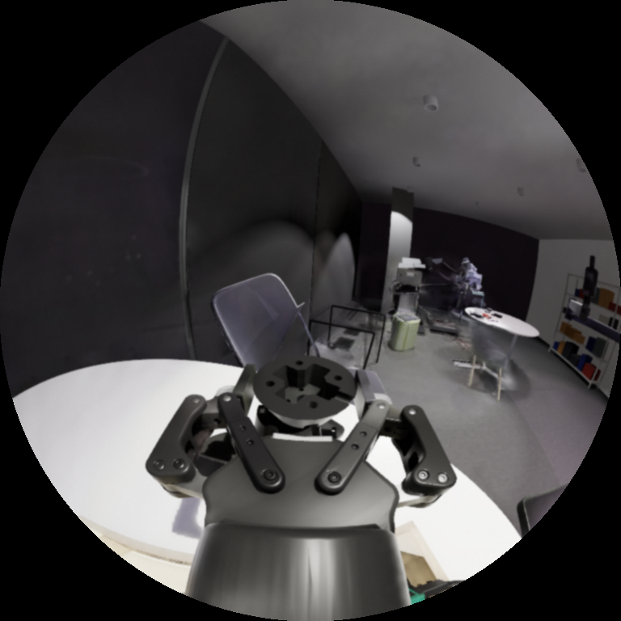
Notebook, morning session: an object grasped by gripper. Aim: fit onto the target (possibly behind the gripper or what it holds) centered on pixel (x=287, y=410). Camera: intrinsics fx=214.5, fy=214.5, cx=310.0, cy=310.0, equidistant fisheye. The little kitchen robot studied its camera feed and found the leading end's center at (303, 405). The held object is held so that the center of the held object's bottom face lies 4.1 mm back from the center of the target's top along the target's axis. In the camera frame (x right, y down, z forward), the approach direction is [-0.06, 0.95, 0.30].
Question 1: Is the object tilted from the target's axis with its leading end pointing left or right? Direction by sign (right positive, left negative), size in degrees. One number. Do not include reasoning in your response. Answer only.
+1
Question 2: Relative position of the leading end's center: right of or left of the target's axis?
right
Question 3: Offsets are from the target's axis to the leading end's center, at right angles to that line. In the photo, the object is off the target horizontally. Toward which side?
The right side
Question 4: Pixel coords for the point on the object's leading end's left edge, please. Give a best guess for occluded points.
(272, 404)
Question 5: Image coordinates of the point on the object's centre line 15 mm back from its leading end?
(304, 391)
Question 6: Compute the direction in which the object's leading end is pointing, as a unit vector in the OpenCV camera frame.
[-0.05, 0.95, 0.32]
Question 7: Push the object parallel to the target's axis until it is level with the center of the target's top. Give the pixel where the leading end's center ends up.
(303, 409)
